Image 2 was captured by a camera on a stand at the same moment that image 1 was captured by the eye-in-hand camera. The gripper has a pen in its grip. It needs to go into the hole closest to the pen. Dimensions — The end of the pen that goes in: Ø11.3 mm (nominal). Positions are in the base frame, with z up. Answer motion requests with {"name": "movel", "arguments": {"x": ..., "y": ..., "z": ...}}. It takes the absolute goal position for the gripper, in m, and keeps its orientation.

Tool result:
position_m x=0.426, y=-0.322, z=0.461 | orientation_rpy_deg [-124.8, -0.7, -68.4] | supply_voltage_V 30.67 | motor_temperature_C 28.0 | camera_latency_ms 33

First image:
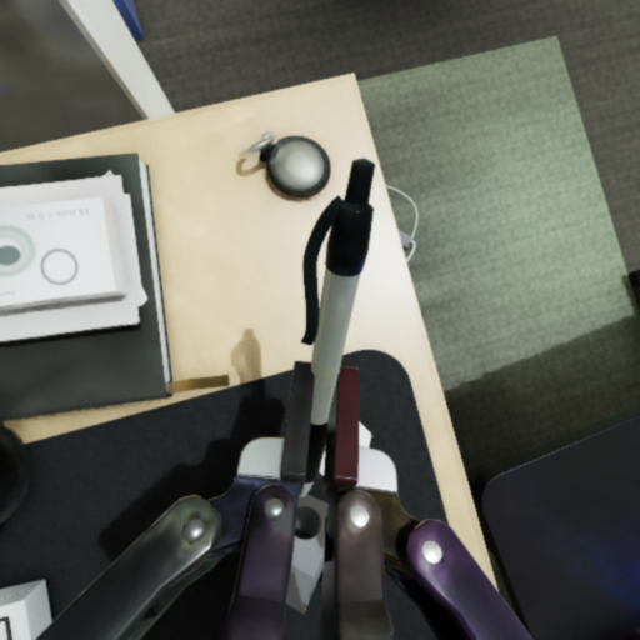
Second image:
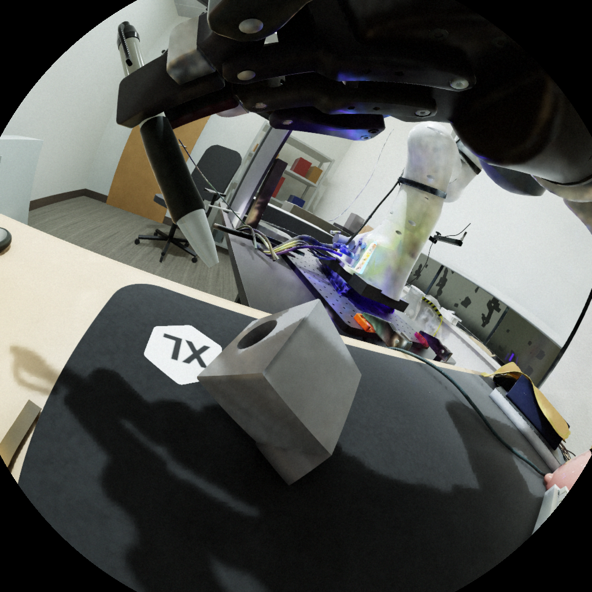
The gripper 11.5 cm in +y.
{"name": "movel", "arguments": {"x": 0.426, "y": -0.207, "z": 0.461}}
